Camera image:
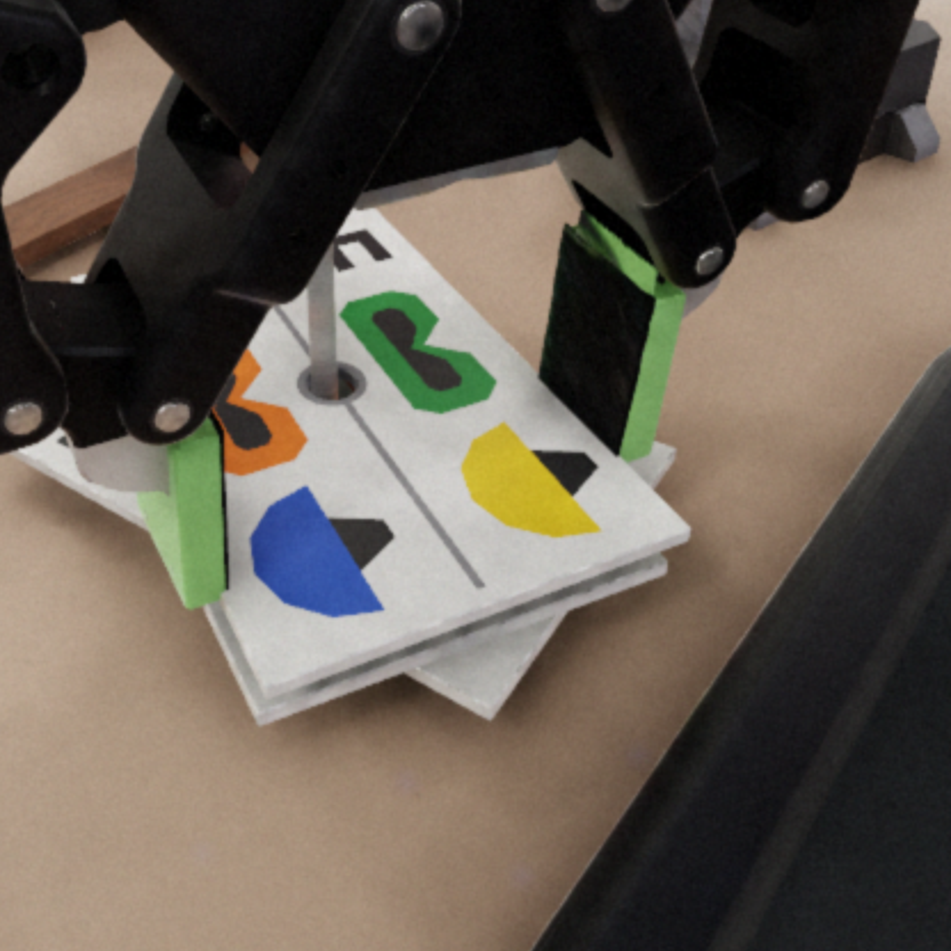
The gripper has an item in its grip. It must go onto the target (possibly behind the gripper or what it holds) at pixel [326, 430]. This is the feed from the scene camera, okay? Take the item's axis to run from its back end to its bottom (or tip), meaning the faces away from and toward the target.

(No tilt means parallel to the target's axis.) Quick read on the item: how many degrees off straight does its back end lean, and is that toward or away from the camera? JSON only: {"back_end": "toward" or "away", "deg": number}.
{"back_end": "toward", "deg": 4}
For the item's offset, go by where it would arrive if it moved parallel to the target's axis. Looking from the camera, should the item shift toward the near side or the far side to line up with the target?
Far side
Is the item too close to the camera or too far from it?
Too close
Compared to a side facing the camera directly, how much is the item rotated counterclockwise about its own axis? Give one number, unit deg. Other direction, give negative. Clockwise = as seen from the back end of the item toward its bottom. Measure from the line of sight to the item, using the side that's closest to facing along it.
25
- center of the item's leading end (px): (331, 396)
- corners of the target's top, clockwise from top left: (77, 336), (367, 262), (672, 562), (256, 717)
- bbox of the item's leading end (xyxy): [71, 215, 689, 702]
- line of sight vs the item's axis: 50 degrees
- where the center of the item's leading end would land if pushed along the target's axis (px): (333, 441)
